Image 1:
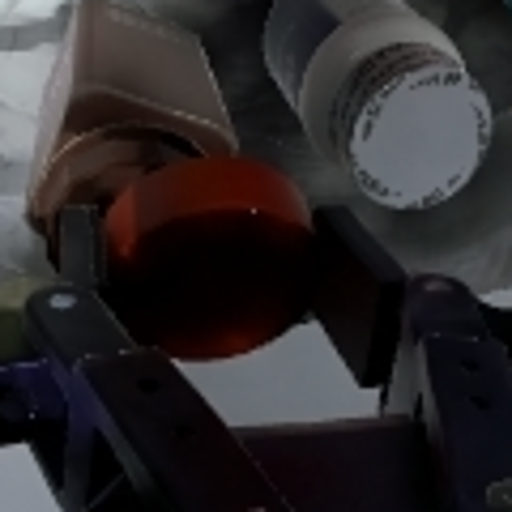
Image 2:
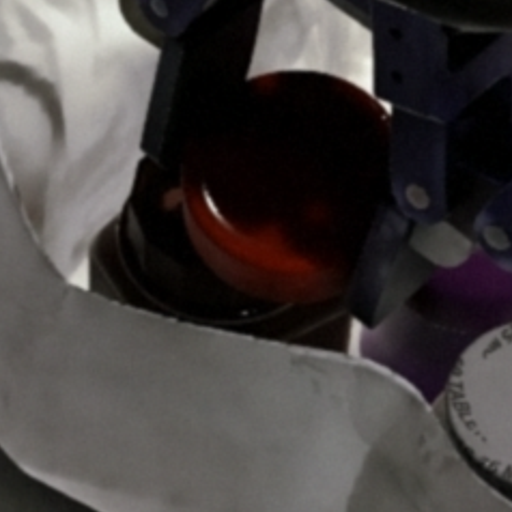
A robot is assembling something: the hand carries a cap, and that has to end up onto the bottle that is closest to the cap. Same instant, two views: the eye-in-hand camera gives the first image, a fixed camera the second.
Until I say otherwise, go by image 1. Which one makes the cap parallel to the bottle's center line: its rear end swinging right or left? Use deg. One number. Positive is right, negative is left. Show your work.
Leading end at (204, 242)
10 mm back along its center line: (212, 276)
If it were straight, that would be at (210, 269)
The difference has a component of 0.6 px right
At about 5.17 px/mm, that's 0.6 / 5.17 = 0.1 mm
Its rear end leans asin(0.1 / 10) = 1° that way, so its leading end points left
=> -1
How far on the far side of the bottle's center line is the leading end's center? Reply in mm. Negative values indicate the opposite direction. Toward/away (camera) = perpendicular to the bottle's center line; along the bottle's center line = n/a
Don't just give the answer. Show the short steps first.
Image 1: leading end at (204, 242), bottle at (132, 240)
Image 2: leading end at (296, 200), bottle at (225, 195)
Let g be the gap along the axis, d the offset away from image 1's camera, and s the offset to the right in image 1
s ≈ 14.7 mm
In image 1 it looks 1.6 mm out along the axis: 0.53 g + 0.85 d - 0.07 s = 1.6
In image 2 it looks -0.1 mm out along the axis: 0.59 g - 0.72 d - 0.36 s = -0.1
Solving: g = 7.1 mm, d = -1.4 mm
=> -1.4
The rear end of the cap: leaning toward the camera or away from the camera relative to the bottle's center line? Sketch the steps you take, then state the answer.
Leading end at (204, 242)
10 mm back along its center line: (212, 276)
If it were straight, that would be at (210, 269)
The difference has a component of 7.5 px away from the camera
At about 4.22 px/mm, that's 7.5 / 4.22 = 1.8 mm
Its rear end leans asin(1.8 / 10) = 10° that way, so its leading end points toward the camera
=> Away
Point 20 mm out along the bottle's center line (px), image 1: (136, 295)
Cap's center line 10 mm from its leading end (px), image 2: (295, 176)
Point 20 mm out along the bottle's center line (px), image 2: (229, 133)
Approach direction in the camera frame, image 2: [-0.08, 0.63, 0.77]
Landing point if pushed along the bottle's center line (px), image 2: (294, 221)
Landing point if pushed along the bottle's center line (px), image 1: (200, 224)
